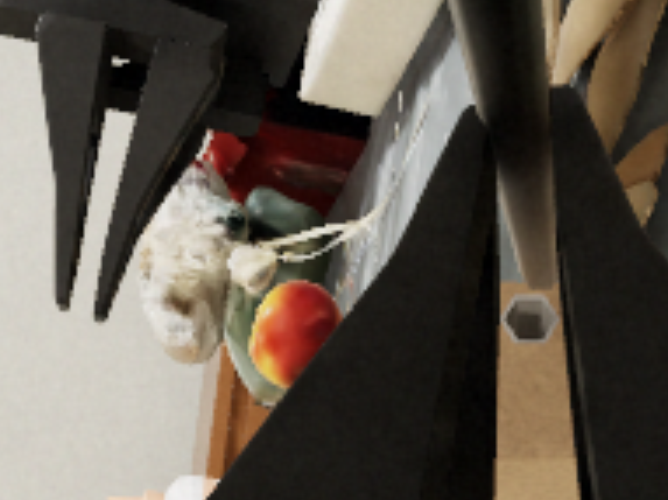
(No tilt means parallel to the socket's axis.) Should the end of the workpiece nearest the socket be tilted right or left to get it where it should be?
left

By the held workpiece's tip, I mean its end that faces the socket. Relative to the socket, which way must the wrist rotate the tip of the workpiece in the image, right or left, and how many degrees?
Left, 3 degrees

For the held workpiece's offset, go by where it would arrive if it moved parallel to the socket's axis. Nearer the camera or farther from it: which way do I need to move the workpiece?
Farther from it.

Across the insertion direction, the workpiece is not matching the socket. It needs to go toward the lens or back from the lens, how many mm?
Back from the lens, 3.5 mm.

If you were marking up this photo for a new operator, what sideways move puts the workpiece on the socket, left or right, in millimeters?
Left, 2.1 mm

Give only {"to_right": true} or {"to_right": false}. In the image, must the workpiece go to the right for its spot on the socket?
{"to_right": false}

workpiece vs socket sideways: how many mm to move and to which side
2.1 mm, left

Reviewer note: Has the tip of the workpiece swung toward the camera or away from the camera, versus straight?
The tip has swung 18° away from the camera.
